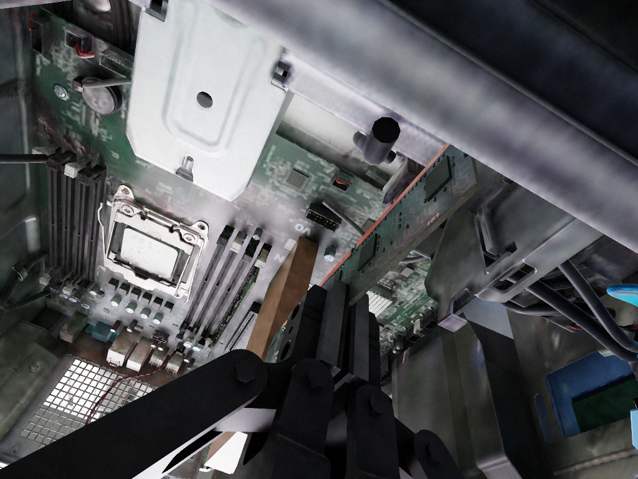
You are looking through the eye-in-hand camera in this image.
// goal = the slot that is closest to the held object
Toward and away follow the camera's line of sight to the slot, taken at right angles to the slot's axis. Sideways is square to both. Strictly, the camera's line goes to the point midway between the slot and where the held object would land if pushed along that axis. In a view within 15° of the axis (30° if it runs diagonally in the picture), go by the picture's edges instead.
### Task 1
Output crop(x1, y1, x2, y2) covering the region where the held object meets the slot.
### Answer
crop(190, 140, 440, 390)
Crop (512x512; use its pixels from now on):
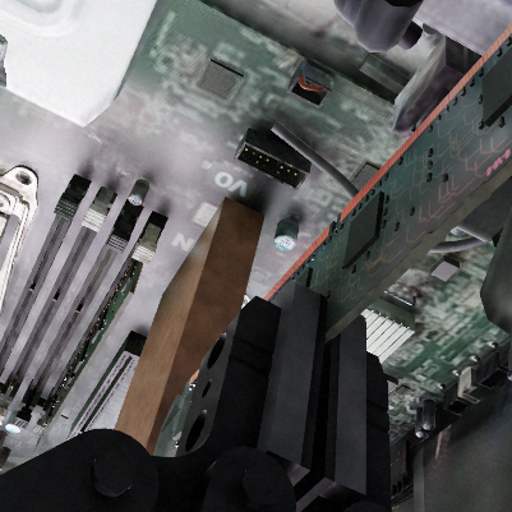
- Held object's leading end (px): [172, 437]
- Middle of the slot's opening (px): [163, 459]
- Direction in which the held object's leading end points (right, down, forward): [-0.46, 0.59, 0.66]
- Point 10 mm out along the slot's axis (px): [178, 442]
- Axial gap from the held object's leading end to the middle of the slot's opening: 1.28 cm
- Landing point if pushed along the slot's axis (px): [153, 460]
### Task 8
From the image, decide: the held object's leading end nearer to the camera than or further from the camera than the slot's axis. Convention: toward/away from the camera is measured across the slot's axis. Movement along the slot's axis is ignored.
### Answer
Nearer
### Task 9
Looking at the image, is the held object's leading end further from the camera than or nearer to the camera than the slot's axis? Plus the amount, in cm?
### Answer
0.19 cm nearer
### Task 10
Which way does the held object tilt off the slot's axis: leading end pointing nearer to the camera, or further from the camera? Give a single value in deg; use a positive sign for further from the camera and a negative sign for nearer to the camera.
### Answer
1
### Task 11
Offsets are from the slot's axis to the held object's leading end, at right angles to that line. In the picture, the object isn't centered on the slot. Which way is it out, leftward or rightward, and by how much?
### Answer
Leftward, 1.8 mm
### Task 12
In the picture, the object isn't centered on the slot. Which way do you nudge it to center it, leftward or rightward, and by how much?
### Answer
Rightward, 1.8 mm
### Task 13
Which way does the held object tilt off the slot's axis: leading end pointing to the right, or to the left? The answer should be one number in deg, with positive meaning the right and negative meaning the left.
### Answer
-2
